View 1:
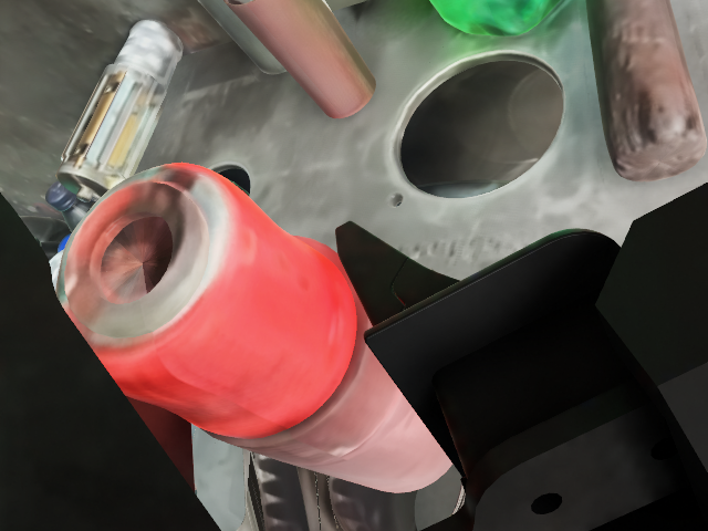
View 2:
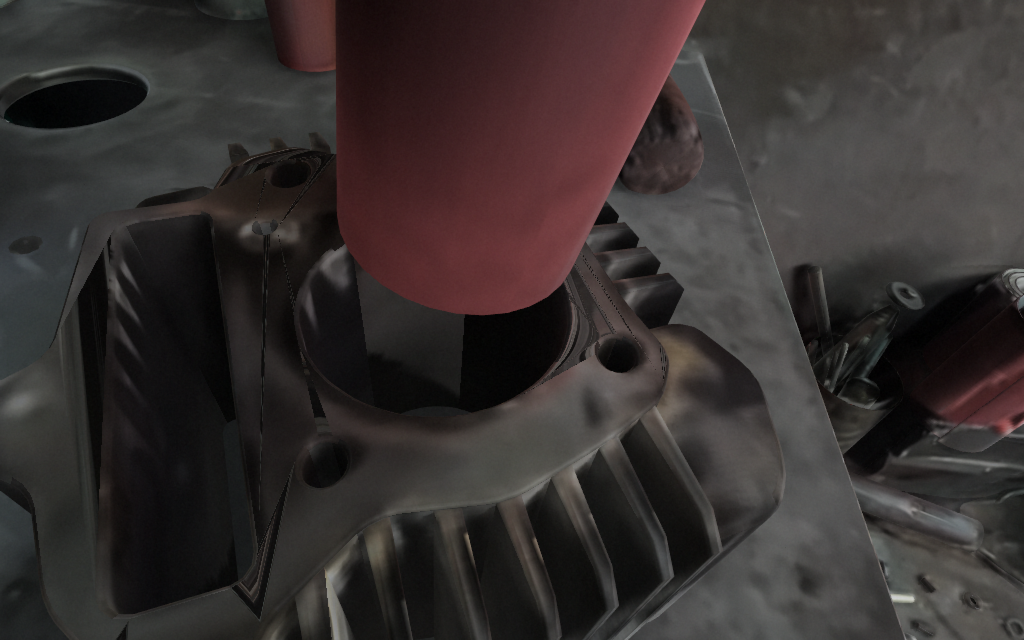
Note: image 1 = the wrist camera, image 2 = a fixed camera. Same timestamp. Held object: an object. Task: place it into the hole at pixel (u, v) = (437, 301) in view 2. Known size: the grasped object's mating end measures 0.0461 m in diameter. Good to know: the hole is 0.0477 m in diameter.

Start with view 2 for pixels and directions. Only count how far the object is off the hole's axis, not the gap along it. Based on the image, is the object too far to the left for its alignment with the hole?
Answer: No
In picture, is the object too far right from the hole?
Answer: Yes
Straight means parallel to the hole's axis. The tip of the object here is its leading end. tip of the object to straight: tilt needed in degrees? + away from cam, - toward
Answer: -4.4°
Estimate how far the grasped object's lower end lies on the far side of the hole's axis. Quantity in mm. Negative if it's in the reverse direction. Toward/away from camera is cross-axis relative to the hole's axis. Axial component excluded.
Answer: 16.5
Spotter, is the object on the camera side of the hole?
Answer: No
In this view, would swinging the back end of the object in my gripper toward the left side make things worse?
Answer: No
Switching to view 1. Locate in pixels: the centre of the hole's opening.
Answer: (392, 474)
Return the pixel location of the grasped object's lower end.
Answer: (398, 420)
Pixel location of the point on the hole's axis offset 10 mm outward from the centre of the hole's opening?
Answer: (379, 468)
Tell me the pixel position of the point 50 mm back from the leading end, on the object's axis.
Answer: (343, 385)
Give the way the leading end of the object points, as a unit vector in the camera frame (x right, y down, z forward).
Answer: [0.35, 0.39, 0.85]
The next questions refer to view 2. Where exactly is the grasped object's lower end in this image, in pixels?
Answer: (462, 219)
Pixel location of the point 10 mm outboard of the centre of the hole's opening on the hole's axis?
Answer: (438, 259)
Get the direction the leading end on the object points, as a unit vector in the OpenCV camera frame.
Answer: [-0.24, 0.60, 0.77]
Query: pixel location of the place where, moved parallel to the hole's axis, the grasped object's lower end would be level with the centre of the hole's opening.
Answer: (461, 242)
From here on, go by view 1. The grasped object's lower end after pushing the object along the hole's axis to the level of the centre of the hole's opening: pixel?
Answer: (405, 424)
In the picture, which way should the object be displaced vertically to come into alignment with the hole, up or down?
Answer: Down
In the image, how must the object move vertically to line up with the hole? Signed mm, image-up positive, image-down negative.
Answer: -16.5 mm
